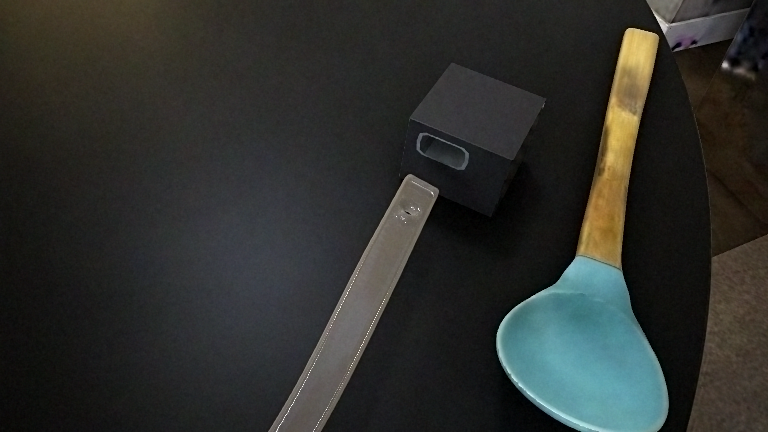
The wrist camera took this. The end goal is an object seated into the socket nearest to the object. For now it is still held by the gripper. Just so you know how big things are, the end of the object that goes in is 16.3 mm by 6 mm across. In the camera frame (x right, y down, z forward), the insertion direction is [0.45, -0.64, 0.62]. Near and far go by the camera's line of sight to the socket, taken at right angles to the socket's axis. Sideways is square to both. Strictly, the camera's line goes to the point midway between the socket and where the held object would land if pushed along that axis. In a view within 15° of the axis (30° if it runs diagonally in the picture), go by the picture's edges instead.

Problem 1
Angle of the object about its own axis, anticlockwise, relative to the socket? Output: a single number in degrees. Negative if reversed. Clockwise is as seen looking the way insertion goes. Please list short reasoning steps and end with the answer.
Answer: Across its leading end, its midline runs from [406, 175] to [438, 192]
Matched to the socket, that would run from [405, 177] to [440, 190]
So it's rolled about 12° clockwise
Answer: -12
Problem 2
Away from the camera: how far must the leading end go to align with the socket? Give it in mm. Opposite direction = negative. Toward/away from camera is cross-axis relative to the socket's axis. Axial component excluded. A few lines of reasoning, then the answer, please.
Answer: Leading end at [422, 184], socket at [442, 151]
Gap along the axis ≈ 17.2 mm
Pushed straight in, it lands at [438, 160]
Its miss has a component of 9.3 px further from the camera
Scale that way ≈ 1.64 px/mm
Offset = 9.3 / 1.64 = 5.7 mm
Answer: -5.7
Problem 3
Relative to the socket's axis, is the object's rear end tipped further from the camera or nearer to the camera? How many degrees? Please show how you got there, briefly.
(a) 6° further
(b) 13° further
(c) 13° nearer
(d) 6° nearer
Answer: Leading end at [422, 184]
50 mm back along its center line: [381, 262]
If it were straight, that would be at [368, 265]
The difference has a component of 8.3 px nearer to the camera
At about 1.52 px/mm, that's 8.3 / 1.52 = 5.5 mm
Its rear end leans asin(5.5 / 50) = 6° that way, so its leading end points further from the camera
Answer: d
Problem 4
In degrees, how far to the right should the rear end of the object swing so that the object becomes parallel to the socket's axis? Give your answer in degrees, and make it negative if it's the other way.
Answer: -4
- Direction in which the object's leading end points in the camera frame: [0.35, -0.62, 0.70]
